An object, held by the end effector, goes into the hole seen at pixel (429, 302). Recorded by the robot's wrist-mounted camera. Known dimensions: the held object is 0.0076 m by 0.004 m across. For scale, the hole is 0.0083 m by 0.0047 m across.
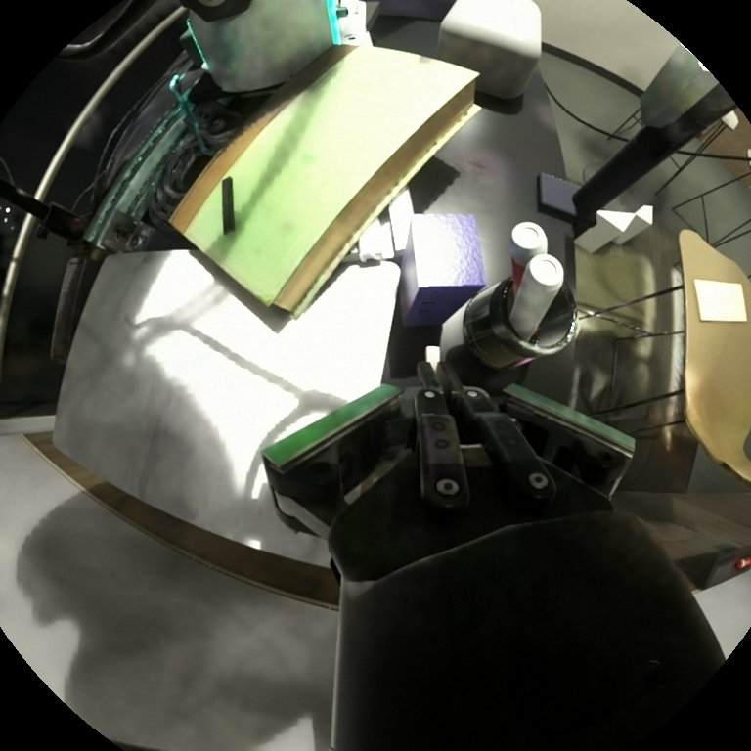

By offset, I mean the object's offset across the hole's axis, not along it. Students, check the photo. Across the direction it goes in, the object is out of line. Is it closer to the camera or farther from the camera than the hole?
Farther
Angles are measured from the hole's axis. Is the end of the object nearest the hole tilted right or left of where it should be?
right
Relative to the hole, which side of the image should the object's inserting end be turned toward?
Left
